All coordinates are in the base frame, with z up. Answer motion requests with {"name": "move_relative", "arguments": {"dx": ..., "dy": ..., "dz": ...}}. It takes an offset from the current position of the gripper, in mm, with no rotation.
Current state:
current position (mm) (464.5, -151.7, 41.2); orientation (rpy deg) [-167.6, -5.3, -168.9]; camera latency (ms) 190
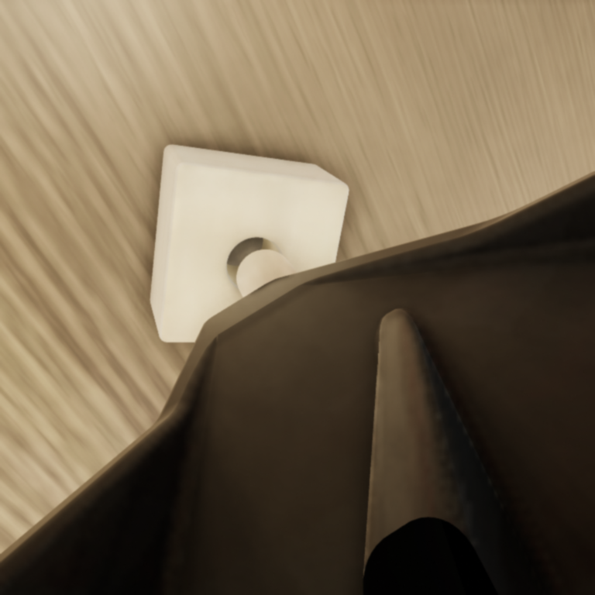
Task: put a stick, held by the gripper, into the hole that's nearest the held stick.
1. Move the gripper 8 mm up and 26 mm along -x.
{"name": "move_relative", "arguments": {"dx": -26.0, "dy": 0.0, "dz": 8.0}}
